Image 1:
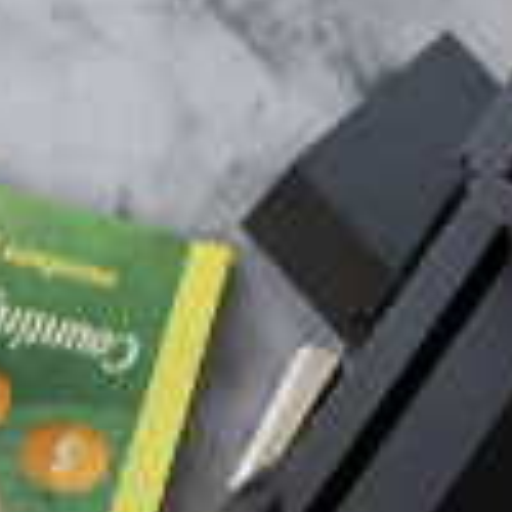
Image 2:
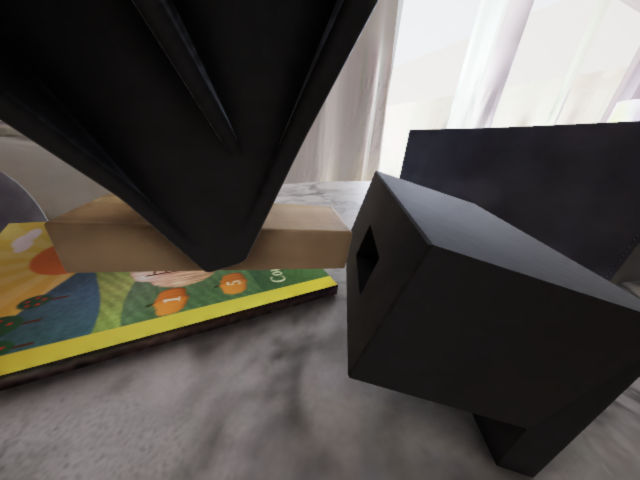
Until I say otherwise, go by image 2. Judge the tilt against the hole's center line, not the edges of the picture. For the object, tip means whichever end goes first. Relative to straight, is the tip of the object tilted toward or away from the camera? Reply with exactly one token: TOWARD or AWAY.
AWAY
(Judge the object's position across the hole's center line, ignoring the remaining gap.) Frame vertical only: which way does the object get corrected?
Toward the bottom
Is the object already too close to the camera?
No
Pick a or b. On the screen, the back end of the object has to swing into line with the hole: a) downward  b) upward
b
